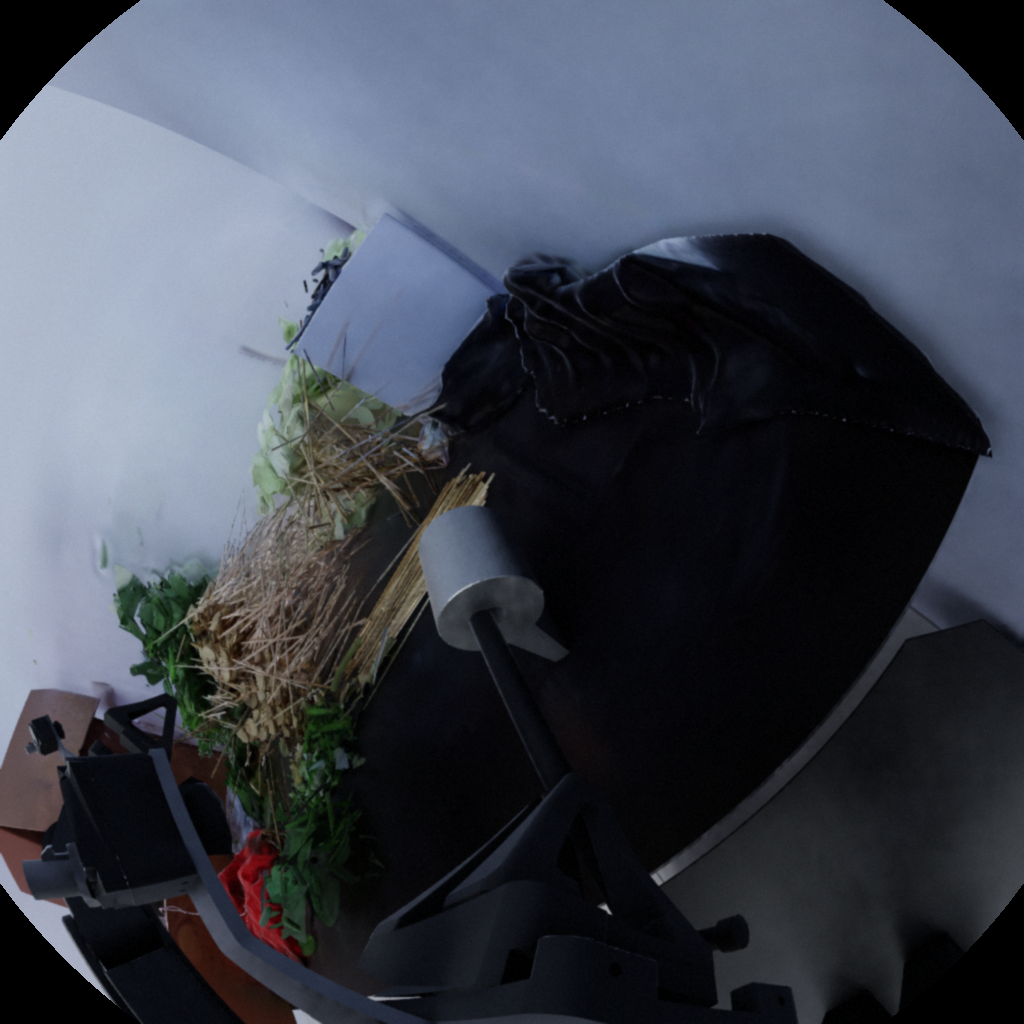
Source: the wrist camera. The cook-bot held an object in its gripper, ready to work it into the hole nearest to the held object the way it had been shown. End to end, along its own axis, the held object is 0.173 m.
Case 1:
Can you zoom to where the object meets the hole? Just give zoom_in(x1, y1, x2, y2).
zoom_in(390, 560, 540, 710)
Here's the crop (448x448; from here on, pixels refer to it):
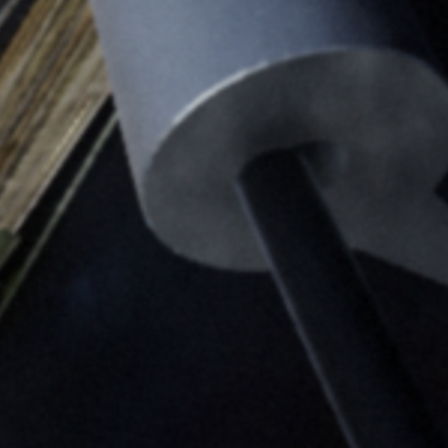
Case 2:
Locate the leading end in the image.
[271, 176]
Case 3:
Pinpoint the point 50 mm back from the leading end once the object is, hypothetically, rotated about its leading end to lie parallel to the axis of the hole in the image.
[369, 441]
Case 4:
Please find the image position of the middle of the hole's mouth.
[306, 170]
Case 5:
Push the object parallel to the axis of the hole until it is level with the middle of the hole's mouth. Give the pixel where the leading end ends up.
[262, 150]
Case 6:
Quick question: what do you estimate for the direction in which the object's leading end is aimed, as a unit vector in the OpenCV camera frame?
[-0.36, -0.52, 0.77]
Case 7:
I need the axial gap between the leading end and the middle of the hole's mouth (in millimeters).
5.7 mm
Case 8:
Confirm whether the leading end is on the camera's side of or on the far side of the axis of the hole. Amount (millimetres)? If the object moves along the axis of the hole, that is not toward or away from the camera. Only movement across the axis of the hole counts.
Camera's side, 8.9 mm
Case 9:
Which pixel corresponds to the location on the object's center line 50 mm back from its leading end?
[388, 425]
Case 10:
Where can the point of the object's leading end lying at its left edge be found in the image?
[236, 191]
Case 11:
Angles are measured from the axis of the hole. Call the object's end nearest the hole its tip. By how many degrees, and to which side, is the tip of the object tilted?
3.7° to the left
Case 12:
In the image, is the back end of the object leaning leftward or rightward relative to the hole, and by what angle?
Rightward, 3.7°
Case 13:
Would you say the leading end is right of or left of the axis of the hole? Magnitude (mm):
Left, 5.7 mm
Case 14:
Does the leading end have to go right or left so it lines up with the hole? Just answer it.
Right
